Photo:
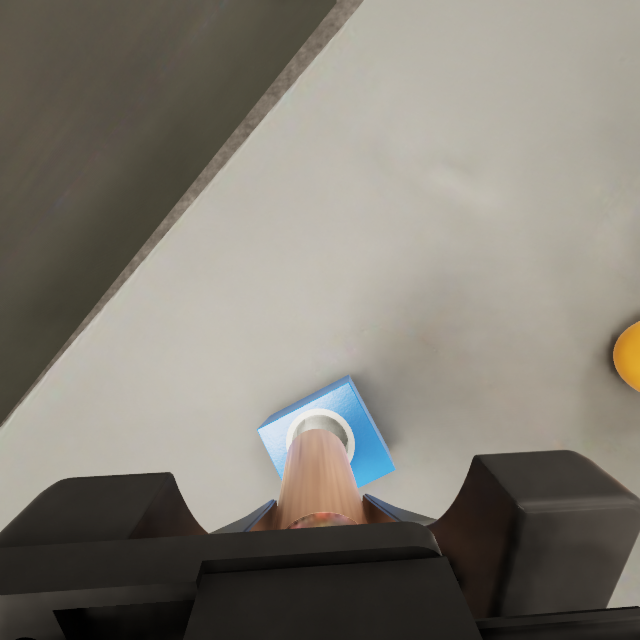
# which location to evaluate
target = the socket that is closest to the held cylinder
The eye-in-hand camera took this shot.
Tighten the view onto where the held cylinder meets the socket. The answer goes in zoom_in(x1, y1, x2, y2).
zoom_in(270, 380, 420, 530)
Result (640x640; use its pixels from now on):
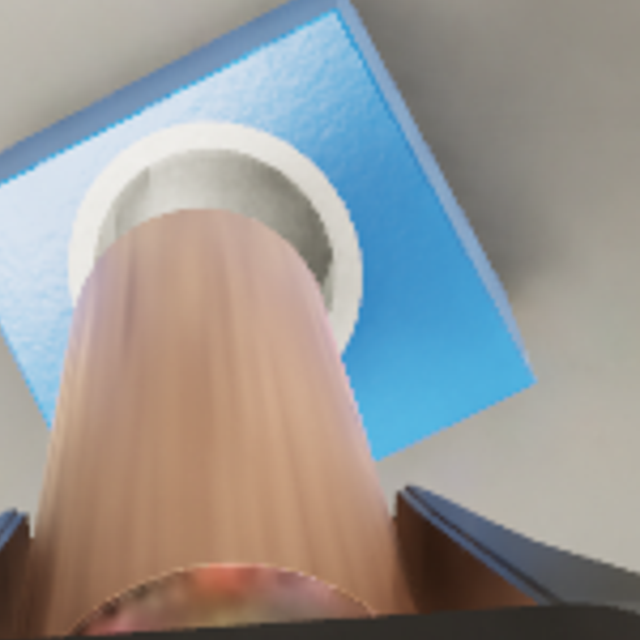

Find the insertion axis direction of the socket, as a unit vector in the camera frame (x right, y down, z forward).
[0.10, 0.05, 0.99]

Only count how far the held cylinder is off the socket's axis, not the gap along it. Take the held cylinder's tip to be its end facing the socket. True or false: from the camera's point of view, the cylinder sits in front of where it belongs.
False

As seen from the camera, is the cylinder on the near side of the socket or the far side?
far

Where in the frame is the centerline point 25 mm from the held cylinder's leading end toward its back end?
(204, 413)

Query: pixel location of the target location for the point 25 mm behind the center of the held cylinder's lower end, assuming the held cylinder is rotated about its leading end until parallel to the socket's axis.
(180, 413)

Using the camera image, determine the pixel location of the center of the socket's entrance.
(213, 271)

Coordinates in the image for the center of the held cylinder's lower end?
(199, 338)

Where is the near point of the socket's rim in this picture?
(242, 152)

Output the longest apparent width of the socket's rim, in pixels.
250

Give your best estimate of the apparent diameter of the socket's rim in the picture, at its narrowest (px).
237

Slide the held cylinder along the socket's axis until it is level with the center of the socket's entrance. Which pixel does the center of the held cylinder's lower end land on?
(210, 293)

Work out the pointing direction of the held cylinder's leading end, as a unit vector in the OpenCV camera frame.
[-0.04, 0.05, 1.00]

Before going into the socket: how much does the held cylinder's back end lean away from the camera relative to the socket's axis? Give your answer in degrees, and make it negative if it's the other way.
-2

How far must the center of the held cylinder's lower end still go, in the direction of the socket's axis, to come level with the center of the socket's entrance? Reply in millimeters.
18.3 mm

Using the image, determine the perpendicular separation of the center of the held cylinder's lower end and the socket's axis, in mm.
4.2
